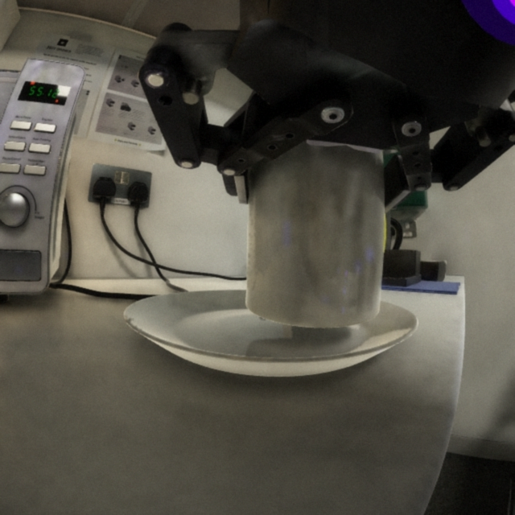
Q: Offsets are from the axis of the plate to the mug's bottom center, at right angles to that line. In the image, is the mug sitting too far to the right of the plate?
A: Yes

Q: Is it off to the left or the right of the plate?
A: right

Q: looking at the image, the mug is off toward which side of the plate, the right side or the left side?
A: the right side

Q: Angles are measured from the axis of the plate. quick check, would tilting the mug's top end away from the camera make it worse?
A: no

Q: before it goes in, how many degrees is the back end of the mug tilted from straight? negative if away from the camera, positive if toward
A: +5°

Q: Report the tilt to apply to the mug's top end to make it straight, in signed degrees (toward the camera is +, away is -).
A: -5°

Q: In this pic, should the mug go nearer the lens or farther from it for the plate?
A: Farther

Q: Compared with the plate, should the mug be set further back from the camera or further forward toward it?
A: Further back
